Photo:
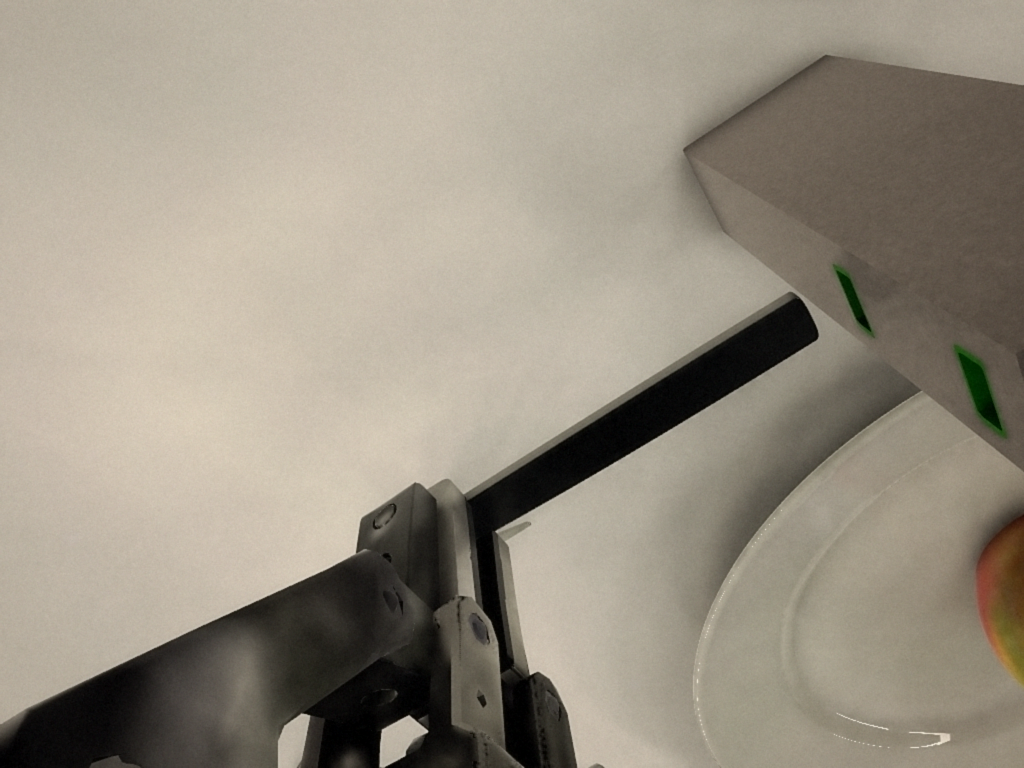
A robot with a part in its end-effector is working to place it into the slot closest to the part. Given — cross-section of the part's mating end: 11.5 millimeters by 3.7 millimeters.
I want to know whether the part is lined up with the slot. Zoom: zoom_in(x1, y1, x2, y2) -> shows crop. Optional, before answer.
zoom_in(570, 210, 880, 520)
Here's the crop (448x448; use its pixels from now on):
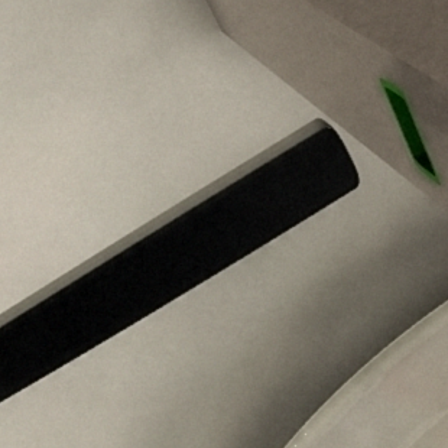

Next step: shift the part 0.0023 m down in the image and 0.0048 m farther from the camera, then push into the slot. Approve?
Not yet. That move goes the wrong way. Shift the part 0.0023 m down in the image and 0.0048 m closer to the camera. Then slide it straight in.

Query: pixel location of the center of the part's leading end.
x=343, y=149

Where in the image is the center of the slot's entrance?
x=409, y=131

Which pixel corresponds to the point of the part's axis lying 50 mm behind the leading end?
x=19, y=341

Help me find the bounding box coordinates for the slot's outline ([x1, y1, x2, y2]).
[383, 84, 436, 177]

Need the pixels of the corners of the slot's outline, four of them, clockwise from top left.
x=383, y=84, x=404, y=99, x=436, y=177, x=415, y=161

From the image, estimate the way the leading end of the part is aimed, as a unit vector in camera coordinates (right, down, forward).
[0.83, -0.52, -0.21]

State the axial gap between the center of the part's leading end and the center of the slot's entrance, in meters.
0.0067 m

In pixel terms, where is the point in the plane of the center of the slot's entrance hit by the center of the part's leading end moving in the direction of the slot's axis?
x=390, y=121

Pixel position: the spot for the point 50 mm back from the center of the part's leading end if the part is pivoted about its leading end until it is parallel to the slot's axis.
x=17, y=341
